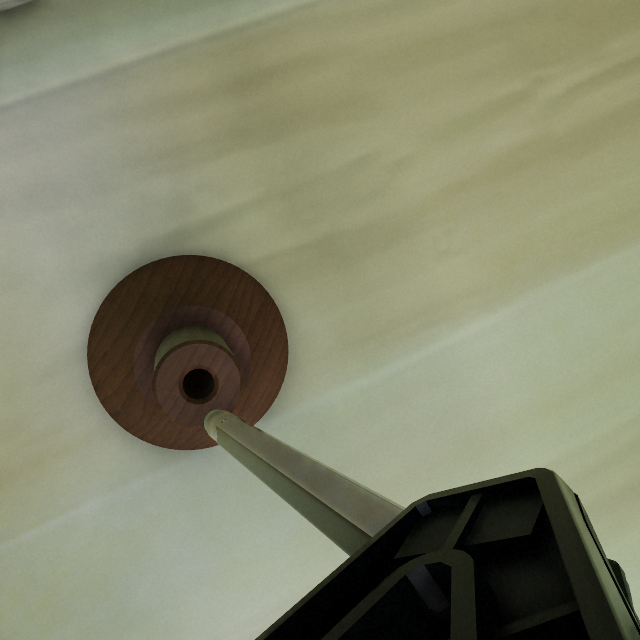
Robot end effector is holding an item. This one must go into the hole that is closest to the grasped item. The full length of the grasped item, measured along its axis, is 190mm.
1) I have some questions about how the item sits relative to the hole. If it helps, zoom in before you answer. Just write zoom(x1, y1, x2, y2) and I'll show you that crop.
zoom(140, 350, 270, 480)
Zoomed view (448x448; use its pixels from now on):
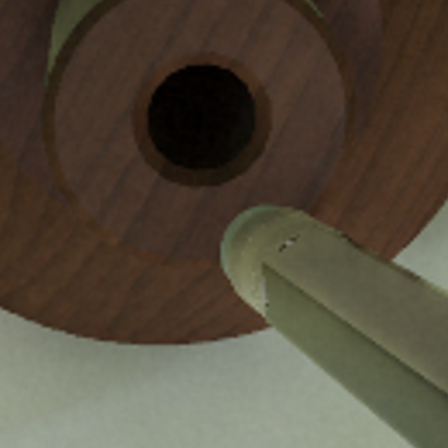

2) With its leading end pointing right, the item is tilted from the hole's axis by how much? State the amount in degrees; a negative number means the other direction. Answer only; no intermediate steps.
-6

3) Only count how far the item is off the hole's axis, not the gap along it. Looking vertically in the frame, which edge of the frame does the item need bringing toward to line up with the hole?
The top edge

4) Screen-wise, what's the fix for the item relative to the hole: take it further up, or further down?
Take it further up on the screen.

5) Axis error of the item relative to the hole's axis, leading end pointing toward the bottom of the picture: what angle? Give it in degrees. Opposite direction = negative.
+7
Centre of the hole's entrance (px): (202, 120)
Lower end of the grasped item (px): (262, 248)
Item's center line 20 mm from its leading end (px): (316, 284)
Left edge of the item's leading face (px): (217, 251)
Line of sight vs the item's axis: 12°
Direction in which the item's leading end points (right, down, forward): [-0.33, 0.03, 0.94]
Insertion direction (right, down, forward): [-0.23, -0.10, 0.97]

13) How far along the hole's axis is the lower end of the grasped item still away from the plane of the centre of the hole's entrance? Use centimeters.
Can't tell exactly from nearly end-on: about 1.80 to 3.80 cm. A side view would help.
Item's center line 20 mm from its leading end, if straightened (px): (285, 326)
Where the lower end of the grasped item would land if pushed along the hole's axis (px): (244, 183)
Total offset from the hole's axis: 0.65 cm
